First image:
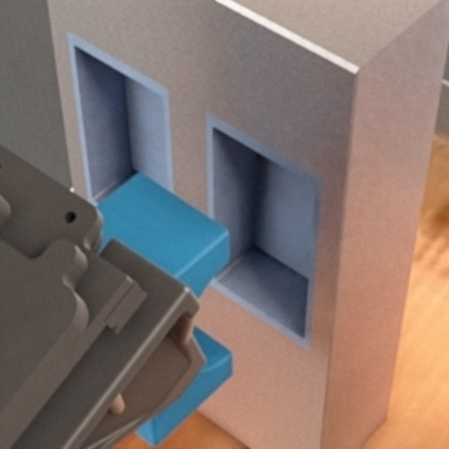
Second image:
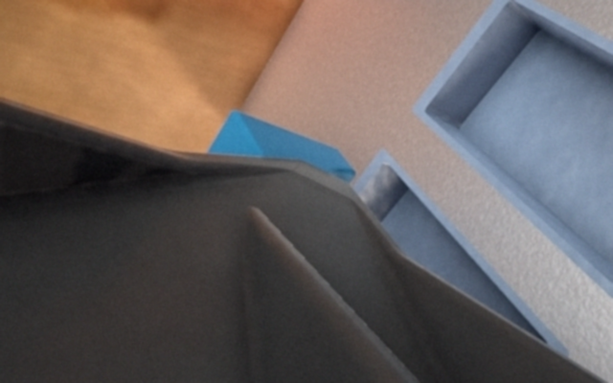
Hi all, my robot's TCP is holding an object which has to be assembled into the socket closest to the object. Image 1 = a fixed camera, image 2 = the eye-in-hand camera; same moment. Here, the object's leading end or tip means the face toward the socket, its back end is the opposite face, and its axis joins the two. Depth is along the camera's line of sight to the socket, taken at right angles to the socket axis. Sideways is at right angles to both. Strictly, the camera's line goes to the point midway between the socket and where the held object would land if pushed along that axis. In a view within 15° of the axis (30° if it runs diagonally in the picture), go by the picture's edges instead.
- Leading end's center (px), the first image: (188, 277)
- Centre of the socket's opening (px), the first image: (260, 237)
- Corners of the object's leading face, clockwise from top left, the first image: (138, 170), (230, 231), (234, 374), (154, 316)
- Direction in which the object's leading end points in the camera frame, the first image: [0.67, -0.57, 0.48]
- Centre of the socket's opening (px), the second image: (410, 283)
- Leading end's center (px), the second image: (360, 282)
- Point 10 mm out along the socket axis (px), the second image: (386, 281)
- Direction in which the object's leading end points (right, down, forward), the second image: [0.73, 0.20, 0.66]
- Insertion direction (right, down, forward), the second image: [0.73, 0.17, 0.66]
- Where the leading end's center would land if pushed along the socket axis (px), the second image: (427, 286)
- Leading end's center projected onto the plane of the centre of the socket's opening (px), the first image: (251, 222)
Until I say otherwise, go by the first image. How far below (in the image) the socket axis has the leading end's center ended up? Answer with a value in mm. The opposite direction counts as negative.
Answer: -4.6
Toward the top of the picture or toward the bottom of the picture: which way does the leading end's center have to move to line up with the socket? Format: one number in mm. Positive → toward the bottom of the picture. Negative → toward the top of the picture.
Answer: 4.6
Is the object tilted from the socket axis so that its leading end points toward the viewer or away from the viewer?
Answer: Toward
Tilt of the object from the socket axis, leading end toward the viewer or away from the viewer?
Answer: Toward
